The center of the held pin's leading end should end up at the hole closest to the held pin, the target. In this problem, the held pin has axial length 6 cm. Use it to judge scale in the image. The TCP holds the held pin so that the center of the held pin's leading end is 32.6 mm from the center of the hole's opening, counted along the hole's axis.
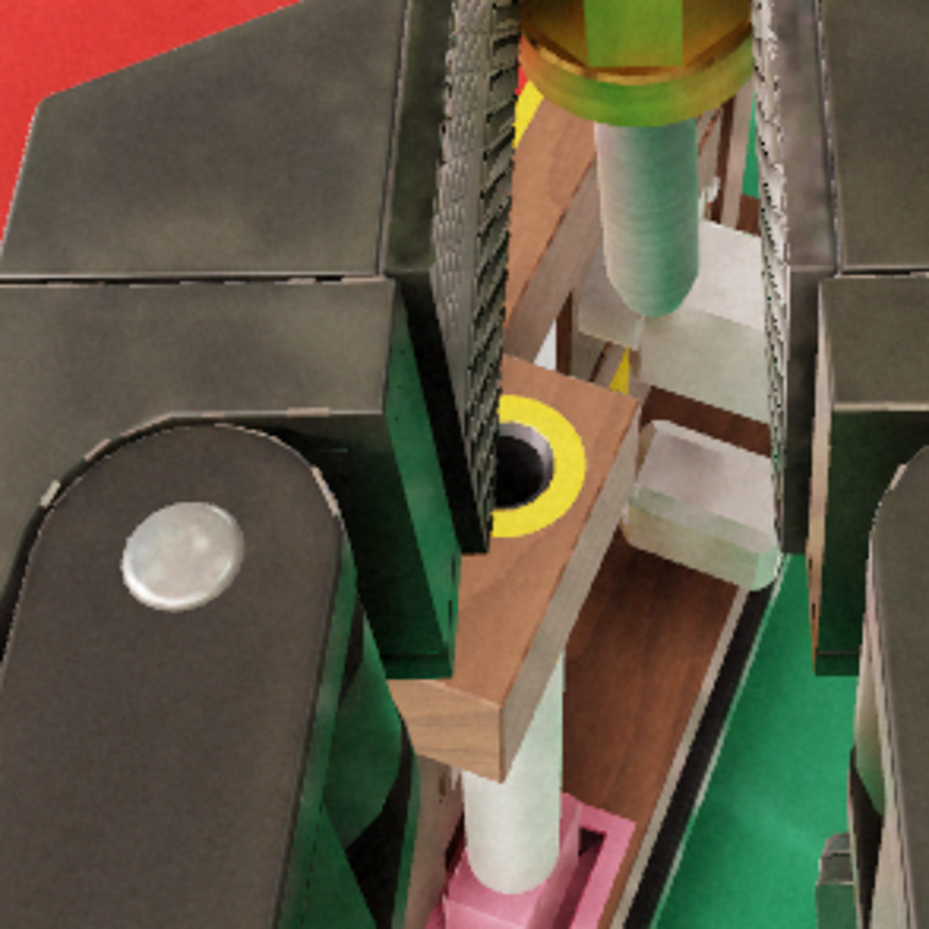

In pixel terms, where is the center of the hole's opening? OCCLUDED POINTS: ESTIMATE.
[503, 464]

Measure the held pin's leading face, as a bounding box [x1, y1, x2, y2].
[616, 262, 693, 324]

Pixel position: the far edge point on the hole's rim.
[505, 425]

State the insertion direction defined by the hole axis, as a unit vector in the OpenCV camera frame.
[-0.07, 0.64, 0.76]

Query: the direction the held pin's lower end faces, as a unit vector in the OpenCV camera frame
[0.01, 0.65, 0.76]

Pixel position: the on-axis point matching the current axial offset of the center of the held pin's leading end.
[498, 207]

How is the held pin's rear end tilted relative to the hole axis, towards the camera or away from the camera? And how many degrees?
0°

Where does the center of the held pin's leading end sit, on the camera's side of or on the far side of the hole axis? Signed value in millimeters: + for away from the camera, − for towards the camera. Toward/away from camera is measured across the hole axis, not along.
-6.8

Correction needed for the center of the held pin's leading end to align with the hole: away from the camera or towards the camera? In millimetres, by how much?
away, 6.8 mm

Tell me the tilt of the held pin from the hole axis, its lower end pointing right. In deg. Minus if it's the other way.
5
